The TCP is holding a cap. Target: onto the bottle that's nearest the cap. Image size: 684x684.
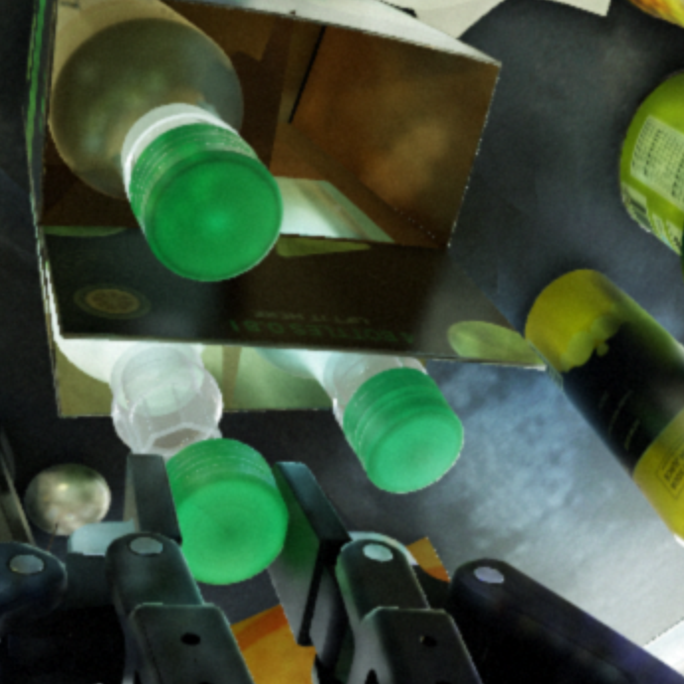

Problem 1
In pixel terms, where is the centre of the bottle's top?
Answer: (183, 459)
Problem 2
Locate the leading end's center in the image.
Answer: (213, 490)
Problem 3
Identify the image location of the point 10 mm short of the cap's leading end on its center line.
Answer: (220, 513)
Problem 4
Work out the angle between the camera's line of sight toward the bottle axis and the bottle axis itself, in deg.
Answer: 41.7
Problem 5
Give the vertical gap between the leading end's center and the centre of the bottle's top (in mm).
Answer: 5.9
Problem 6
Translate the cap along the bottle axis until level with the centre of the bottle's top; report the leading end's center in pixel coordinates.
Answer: (206, 471)
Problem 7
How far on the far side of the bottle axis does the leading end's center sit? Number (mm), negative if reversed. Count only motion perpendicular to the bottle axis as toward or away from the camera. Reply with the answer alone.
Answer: 5.4
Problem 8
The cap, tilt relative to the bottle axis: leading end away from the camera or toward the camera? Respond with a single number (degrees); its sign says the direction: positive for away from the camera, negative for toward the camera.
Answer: 15.5
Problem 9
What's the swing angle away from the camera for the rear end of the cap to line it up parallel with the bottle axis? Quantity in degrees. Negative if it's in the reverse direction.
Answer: 15.5
